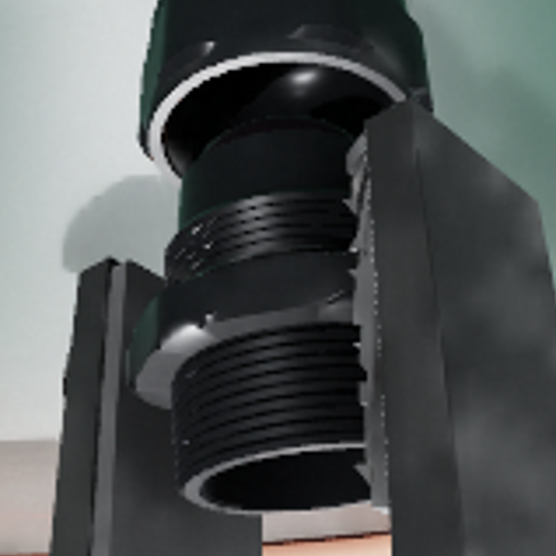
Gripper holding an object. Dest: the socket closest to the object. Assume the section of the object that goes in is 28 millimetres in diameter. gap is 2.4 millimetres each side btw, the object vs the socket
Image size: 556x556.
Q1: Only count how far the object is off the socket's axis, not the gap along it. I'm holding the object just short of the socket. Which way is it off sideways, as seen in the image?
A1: Left.
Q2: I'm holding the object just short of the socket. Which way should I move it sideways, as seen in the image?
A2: Right.
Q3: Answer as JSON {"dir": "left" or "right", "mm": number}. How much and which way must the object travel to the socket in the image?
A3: {"dir": "right", "mm": 0.9}
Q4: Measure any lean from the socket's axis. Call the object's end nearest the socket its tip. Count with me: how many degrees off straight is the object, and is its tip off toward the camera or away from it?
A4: 5 degrees, toward the camera.
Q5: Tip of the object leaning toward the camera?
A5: Yes
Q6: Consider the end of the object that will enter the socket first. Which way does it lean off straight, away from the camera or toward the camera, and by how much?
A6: Toward the camera, 5°
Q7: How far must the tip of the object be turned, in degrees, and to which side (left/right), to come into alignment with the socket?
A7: 4 degrees, right
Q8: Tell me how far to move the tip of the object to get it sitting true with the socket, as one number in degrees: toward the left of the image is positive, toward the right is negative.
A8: -4°
